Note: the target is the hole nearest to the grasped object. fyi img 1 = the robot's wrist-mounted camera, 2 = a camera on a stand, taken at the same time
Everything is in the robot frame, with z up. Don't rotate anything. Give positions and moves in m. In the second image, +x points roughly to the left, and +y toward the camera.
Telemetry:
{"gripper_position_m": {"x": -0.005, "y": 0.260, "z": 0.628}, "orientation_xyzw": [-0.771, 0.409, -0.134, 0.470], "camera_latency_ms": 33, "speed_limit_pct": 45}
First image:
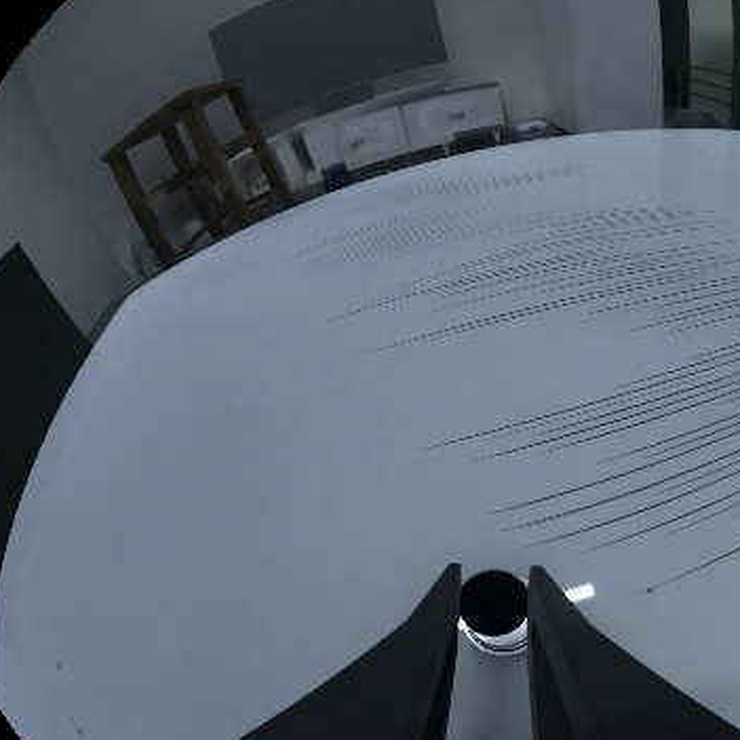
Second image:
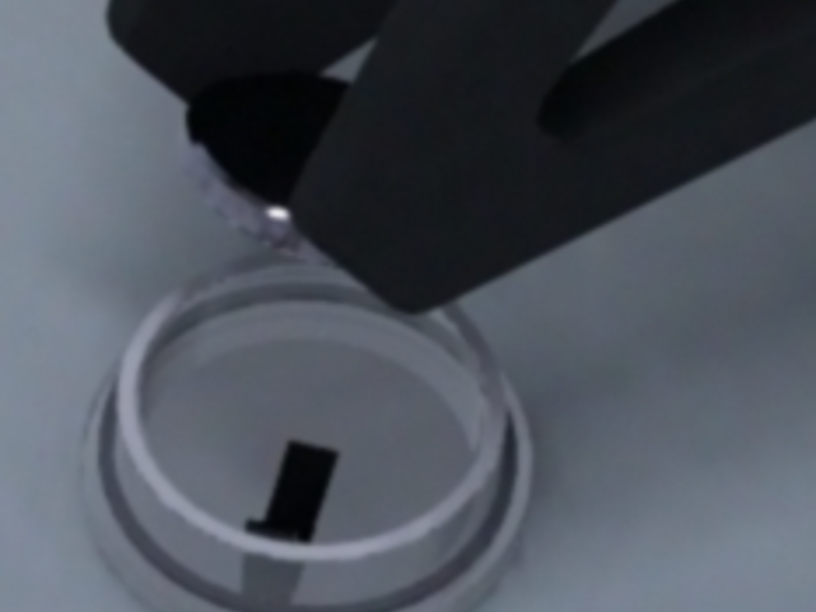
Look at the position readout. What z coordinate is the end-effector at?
0.628
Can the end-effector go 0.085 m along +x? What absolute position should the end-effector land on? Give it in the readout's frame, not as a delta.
{"x": 0.080, "y": 0.260, "z": 0.628}
